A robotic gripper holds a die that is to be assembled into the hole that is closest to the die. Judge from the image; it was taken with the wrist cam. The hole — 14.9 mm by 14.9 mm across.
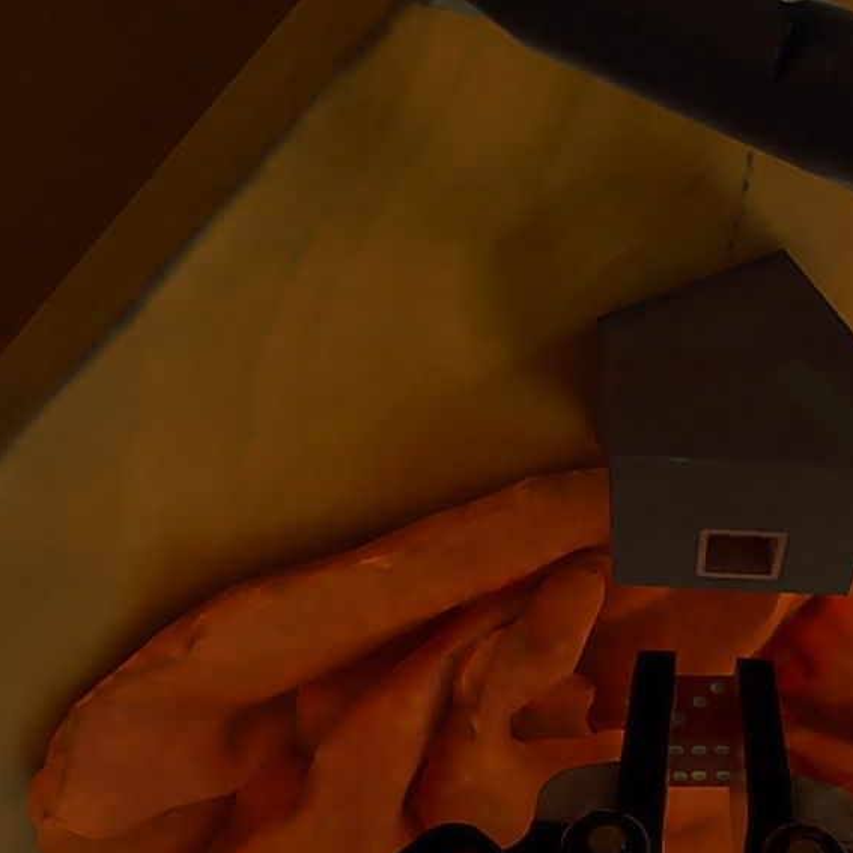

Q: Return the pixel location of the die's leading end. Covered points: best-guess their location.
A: x=700, y=699

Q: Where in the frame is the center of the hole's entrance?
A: x=740, y=555

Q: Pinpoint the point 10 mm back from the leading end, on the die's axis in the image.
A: x=700, y=743

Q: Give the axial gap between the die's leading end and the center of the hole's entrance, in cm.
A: 3.4

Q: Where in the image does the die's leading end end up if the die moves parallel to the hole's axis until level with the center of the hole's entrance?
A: x=701, y=547

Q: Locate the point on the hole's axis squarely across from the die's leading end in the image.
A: x=744, y=706

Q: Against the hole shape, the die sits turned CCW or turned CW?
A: CCW

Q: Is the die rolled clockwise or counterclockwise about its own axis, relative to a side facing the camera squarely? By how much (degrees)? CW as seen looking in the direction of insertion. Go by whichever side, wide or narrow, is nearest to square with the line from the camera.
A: 3° counterclockwise

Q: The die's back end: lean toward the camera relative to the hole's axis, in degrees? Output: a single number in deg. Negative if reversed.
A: 15

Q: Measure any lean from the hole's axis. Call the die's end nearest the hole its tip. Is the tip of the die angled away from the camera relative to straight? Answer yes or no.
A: yes

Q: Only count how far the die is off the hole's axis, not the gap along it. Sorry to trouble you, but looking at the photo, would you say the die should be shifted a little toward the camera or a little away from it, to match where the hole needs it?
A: away

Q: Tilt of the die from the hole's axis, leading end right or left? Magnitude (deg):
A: 0°

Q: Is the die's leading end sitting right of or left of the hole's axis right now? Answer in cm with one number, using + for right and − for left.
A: -0.8

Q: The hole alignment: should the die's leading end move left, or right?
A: right

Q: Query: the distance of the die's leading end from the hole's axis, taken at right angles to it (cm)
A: 0.9
